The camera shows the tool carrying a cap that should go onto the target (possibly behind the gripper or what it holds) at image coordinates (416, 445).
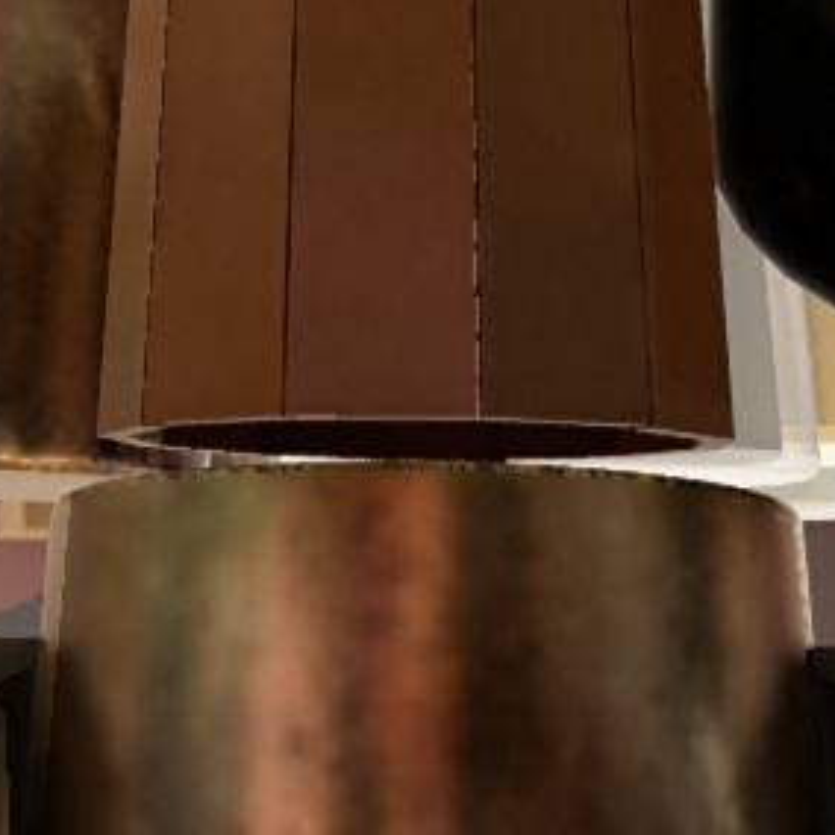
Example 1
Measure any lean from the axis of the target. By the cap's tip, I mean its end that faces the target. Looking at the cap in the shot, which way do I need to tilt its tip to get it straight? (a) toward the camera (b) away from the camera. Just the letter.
a
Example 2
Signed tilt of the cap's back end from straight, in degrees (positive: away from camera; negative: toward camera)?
-5°
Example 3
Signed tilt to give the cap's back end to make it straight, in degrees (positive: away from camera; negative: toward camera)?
+5°
